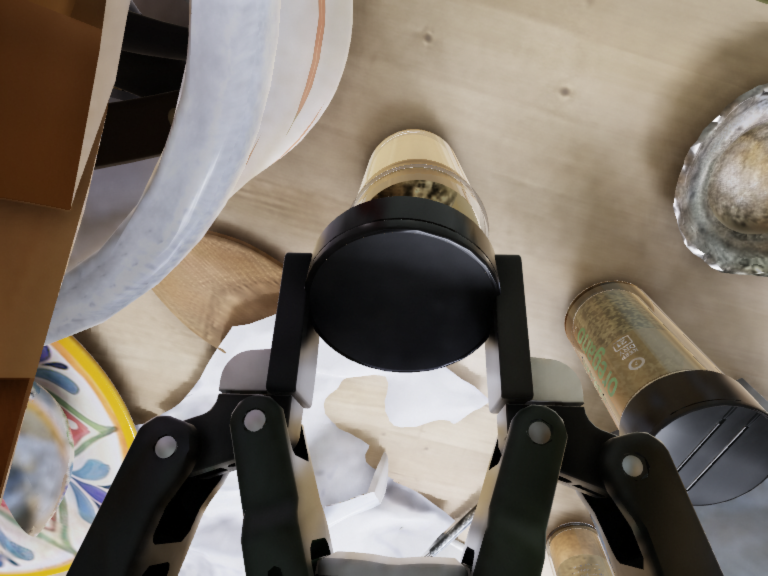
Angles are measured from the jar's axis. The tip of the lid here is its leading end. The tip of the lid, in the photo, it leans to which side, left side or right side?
right
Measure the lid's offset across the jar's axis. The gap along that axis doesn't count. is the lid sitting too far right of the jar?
no
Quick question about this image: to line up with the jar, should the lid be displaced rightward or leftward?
It should be displaced rightward.
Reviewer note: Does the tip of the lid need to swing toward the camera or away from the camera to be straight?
The tip needs to swing 15° away from the camera.
